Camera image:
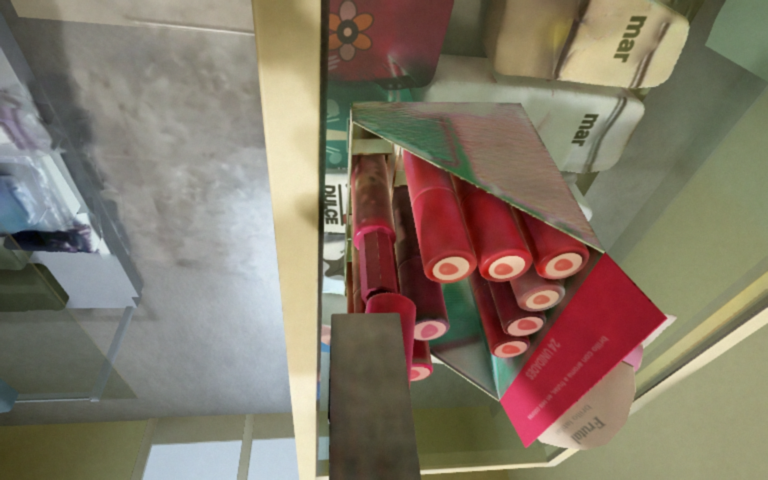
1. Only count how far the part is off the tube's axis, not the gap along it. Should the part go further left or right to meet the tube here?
left
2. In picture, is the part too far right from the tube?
Yes
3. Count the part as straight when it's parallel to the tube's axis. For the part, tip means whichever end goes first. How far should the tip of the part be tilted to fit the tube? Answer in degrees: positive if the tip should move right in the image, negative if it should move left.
-12°
